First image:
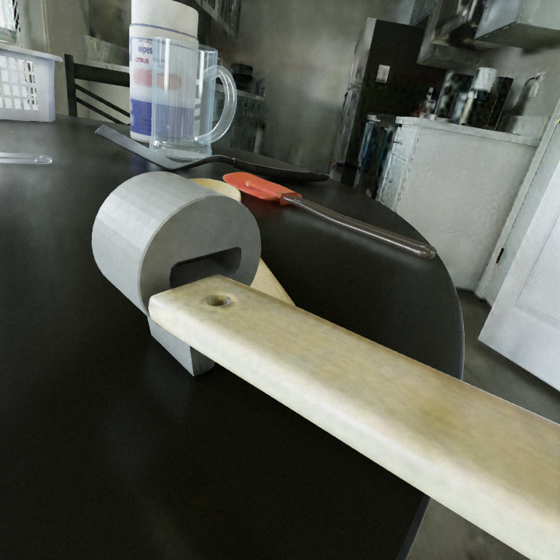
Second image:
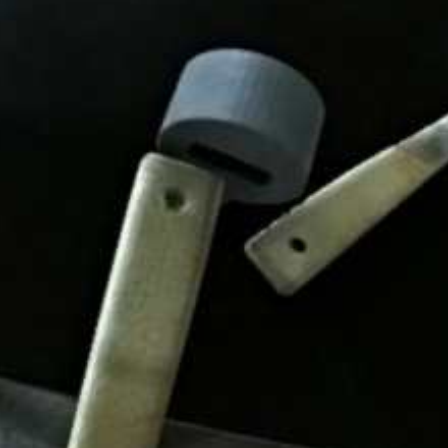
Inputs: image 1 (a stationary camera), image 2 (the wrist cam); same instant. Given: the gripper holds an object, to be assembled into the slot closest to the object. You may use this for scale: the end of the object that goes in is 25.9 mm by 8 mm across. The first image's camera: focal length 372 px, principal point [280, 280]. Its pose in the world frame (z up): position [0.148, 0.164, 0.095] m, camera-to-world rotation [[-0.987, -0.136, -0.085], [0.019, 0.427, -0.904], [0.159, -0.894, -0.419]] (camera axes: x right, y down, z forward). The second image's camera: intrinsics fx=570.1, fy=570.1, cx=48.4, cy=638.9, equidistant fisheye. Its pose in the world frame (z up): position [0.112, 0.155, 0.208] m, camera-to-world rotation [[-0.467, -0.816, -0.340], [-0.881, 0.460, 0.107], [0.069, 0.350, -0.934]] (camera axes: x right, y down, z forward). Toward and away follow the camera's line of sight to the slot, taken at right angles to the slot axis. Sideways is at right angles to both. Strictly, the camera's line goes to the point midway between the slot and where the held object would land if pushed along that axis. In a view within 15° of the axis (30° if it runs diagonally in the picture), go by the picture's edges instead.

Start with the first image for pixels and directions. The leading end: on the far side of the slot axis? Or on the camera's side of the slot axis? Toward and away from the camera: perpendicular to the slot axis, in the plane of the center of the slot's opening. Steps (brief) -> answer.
The first image: leading end at [184, 293], slot at [208, 268]
The second image: leading end at [183, 166], slot at [230, 164]
Let g be the gap along the axis, d the offset away from the first image's camera, and s the offset downward in the first image
s ≈ 10.5 mm
In the first image it looks -1.7 mm out along the axis: 0.69 g + 0.72 d - 0.04 s = -1.7
In the second image it looks -13.2 mm across the axis (right is positive): 0.61 d - 0.79 s = -13.2
Solving: g = 6.5 mm, d = -8.0 mm
Answer: camera's side
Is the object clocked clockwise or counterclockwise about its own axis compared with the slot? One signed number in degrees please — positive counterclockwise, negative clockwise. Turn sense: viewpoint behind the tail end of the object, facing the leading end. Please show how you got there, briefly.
Across its leading end, its midline runs from [183, 282] to [184, 303]
Matched to the slot, that would run from [183, 282] to [184, 303]
So it's rolled about 0°
Answer: 0
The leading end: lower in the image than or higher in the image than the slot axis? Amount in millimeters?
10.5 mm lower
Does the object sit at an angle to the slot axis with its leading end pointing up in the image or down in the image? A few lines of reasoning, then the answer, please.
Leading end at [184, 293]
50 mm back along its center line: [322, 371]
If it were straight, that would be at [312, 391]
The difference has a component of 23.0 px up in the image
At about 4.73 px/mm, that's 23.0 / 4.73 = 4.9 mm
Its tail end leans asin(4.9 / 50) = 6° that way, so its leading end points down in the image
Answer: down
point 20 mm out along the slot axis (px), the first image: [248, 294]
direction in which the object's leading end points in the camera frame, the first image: [-0.74, -0.31, 0.59]
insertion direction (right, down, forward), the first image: [-0.70, -0.40, 0.59]
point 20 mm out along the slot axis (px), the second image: [214, 212]
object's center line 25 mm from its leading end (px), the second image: [167, 228]
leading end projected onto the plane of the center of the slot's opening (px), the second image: [189, 151]
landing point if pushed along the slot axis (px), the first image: [172, 283]
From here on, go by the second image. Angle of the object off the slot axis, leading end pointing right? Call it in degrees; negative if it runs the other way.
-4
